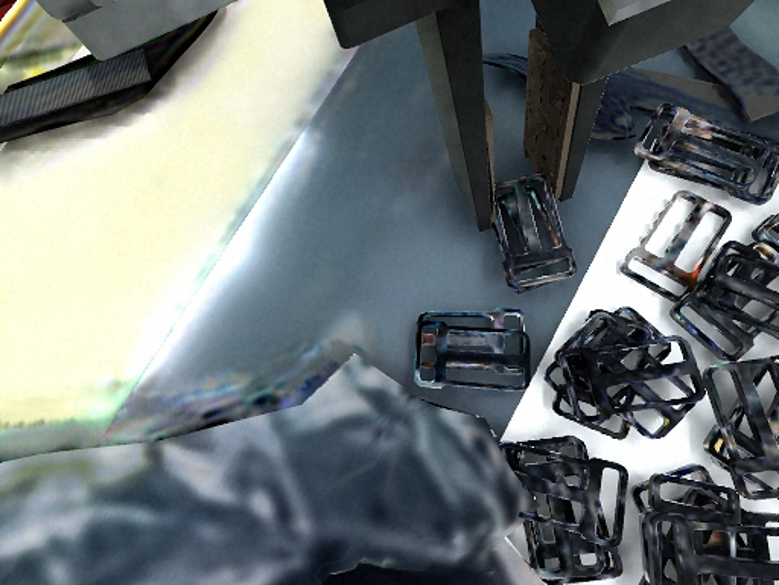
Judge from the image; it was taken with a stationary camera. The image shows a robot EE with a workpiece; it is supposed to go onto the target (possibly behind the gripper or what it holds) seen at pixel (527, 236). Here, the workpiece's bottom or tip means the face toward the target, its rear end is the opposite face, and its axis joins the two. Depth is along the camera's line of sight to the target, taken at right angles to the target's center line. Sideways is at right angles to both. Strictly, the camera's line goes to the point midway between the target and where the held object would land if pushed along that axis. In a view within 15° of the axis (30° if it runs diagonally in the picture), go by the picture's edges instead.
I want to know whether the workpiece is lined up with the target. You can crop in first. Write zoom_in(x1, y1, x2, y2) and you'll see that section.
zoom_in(420, 150, 610, 340)
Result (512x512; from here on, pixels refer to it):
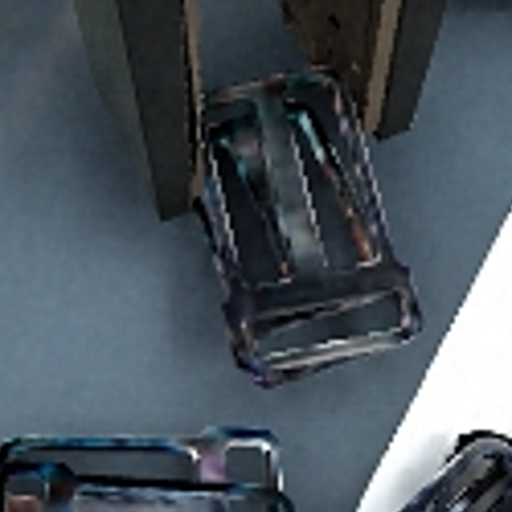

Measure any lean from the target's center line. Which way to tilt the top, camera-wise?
Away from the camera.

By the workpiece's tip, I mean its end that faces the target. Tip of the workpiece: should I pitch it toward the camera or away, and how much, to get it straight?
Toward, 4°

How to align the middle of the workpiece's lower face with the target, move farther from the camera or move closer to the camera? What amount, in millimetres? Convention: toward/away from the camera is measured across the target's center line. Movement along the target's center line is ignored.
farther, 0.4 mm

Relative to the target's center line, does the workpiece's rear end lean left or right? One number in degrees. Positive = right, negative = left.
+3

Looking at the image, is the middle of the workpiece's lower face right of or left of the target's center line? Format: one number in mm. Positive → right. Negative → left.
-0.1

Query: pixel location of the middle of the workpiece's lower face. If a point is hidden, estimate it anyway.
(293, 219)

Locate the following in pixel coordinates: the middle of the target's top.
(288, 233)

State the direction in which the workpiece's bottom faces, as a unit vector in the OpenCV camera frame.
[0.16, 0.17, 0.97]

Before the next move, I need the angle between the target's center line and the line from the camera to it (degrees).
24 degrees

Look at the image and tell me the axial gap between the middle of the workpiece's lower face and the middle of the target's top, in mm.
5.5 mm

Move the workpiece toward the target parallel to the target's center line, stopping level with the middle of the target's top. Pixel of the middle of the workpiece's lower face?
(286, 236)
